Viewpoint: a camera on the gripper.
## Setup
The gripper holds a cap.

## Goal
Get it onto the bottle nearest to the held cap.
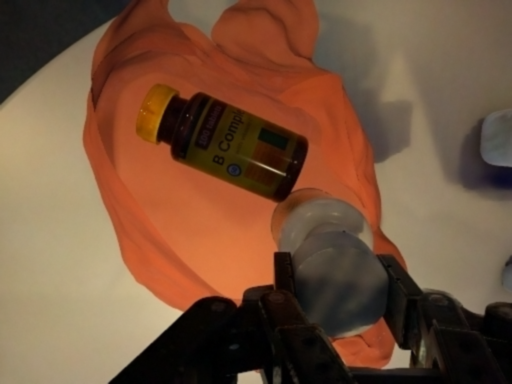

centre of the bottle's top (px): (336,256)
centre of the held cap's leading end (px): (332,272)
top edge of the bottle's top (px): (337,227)
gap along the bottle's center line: 34 mm
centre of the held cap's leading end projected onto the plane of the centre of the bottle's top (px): (317,251)
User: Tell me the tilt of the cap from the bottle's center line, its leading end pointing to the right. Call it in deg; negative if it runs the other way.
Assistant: 4
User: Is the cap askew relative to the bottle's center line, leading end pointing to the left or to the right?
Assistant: right
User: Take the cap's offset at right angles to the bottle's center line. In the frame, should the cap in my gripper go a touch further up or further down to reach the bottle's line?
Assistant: down
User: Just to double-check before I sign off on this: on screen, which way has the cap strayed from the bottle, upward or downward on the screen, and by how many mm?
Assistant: Upward, 3 mm
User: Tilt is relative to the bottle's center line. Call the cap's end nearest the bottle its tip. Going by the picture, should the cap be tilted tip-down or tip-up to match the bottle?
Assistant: tip-down
